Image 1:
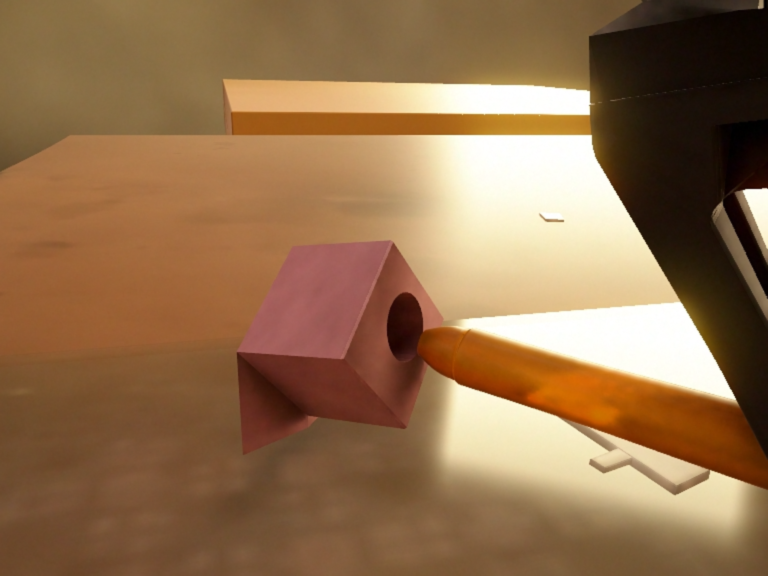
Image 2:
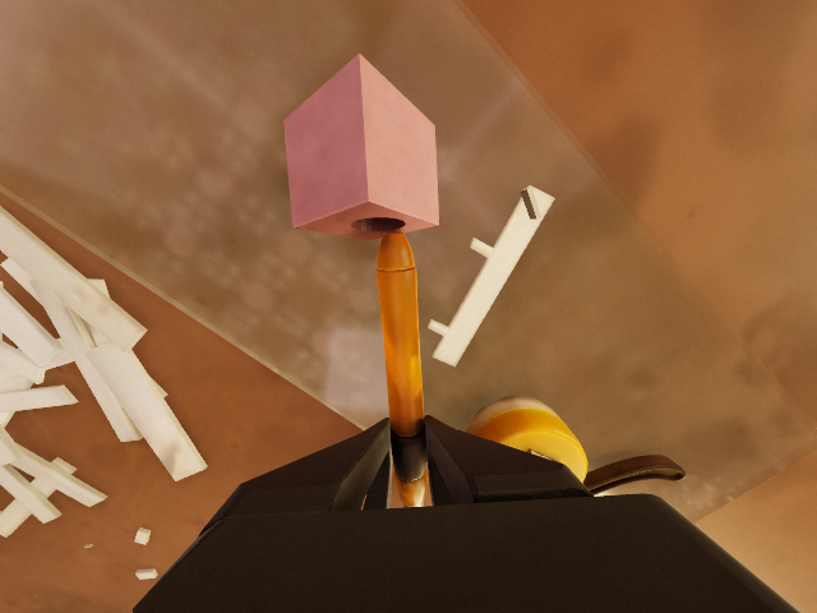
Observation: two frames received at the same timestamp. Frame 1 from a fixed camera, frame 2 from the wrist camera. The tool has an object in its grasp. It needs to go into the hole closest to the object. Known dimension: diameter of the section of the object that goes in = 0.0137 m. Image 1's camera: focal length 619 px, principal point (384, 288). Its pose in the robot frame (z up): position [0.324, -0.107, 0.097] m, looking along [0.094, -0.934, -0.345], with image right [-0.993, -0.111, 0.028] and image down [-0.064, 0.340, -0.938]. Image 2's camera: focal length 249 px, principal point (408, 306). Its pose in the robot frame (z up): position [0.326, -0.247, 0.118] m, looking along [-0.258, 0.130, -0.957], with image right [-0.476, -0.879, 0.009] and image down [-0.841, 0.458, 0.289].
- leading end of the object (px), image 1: (423, 342)
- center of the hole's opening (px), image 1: (405, 327)
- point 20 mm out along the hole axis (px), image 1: (484, 329)
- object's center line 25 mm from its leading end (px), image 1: (522, 373)
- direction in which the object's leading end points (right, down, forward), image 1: [-0.85, -0.23, 0.47]
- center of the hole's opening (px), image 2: (378, 225)
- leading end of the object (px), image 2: (393, 233)
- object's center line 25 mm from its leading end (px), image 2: (398, 306)
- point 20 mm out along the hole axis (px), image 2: (382, 291)
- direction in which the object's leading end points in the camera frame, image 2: [-0.06, -0.95, -0.32]
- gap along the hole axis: 1.5 mm
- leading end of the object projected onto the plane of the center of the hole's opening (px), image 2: (393, 228)
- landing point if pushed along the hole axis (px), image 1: (417, 342)
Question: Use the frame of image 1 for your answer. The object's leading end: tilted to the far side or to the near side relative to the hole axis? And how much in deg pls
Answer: 6° to the near side
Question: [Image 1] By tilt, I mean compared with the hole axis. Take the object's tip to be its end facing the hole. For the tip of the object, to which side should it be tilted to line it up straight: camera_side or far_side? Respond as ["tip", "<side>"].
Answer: ["tip", "far_side"]
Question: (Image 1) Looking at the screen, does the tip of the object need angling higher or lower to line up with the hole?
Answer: Lower
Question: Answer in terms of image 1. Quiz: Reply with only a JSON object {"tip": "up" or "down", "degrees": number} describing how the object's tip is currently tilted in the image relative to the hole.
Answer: {"tip": "up", "degrees": 13}
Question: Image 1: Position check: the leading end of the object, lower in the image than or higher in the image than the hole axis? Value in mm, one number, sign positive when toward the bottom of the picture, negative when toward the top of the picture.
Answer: +3.5
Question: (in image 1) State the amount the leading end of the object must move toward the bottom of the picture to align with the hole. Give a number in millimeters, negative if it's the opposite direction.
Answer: -3.5
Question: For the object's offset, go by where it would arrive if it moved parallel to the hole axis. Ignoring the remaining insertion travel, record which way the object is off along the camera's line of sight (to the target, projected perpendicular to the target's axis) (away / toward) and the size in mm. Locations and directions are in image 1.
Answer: Away, 5.8 mm
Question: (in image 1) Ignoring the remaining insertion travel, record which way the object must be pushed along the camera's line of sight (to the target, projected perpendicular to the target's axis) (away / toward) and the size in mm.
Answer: Toward, 5.8 mm
